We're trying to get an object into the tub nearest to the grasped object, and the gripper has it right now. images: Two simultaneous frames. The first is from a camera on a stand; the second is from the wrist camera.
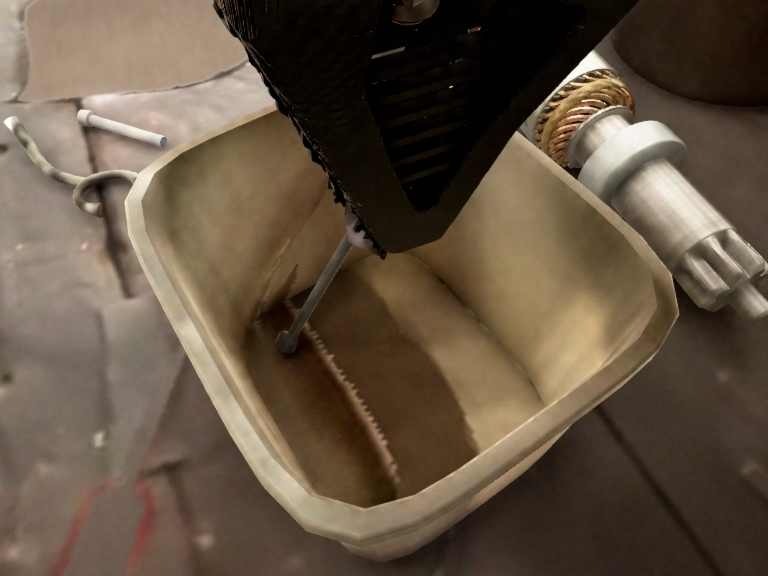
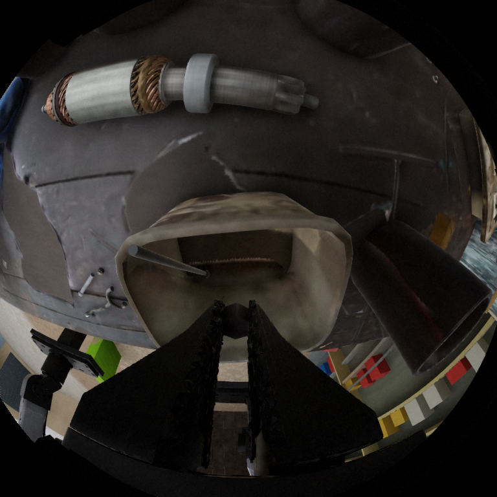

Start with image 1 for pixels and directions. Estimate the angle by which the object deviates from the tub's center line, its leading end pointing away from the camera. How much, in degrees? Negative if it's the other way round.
-4
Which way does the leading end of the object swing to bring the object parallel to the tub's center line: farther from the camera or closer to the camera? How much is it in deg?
4° farther
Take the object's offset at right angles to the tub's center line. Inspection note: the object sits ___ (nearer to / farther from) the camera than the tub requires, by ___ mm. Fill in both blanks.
Farther from, 1.2 mm
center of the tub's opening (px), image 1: (380, 234)
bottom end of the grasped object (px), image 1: (382, 228)
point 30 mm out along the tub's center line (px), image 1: (375, 136)
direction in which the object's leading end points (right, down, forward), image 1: [0.04, 0.62, 0.78]
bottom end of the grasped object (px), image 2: (236, 315)
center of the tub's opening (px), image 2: (237, 315)
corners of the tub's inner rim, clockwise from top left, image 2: (110, 244), (353, 223), (321, 348), (168, 359)
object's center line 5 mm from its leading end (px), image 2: (235, 322)
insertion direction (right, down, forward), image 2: [-0.07, -0.48, 0.88]
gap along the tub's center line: 0.8 mm
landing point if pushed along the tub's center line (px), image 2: (236, 314)
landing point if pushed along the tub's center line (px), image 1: (382, 230)
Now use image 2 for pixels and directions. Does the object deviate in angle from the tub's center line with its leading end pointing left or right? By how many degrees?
4° right
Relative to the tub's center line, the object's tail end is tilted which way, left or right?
left
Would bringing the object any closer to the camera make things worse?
Yes
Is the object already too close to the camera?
Yes
